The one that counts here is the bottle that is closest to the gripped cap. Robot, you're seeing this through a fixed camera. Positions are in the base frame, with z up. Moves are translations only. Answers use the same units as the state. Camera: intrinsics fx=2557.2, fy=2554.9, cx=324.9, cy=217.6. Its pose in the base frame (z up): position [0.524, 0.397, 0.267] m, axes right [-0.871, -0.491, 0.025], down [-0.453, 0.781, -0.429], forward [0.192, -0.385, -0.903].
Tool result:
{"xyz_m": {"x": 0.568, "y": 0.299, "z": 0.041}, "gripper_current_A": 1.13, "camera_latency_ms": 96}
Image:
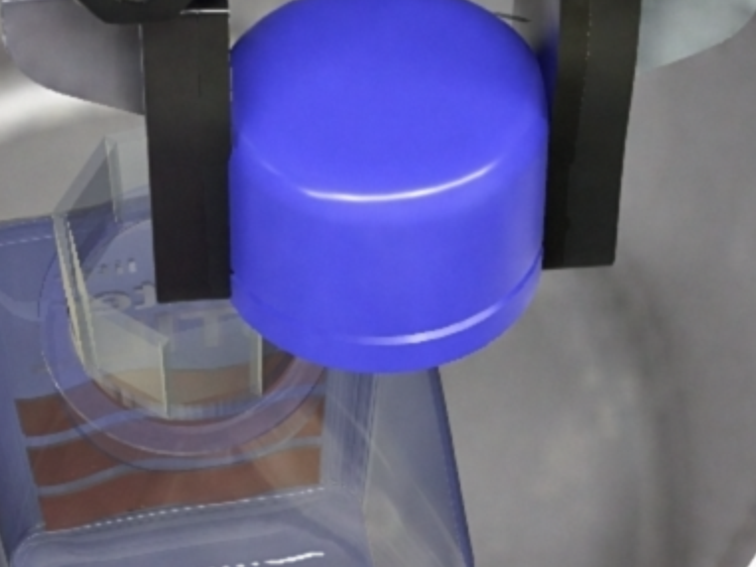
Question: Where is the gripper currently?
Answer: {"x": 0.568, "y": 0.299, "z": 0.041}

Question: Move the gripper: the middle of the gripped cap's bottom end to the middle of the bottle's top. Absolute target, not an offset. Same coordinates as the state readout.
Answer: {"x": 0.588, "y": 0.304, "z": 0.033}

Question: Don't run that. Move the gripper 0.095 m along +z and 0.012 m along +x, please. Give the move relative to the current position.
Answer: {"x": 0.012, "y": 0.000, "z": 0.095}
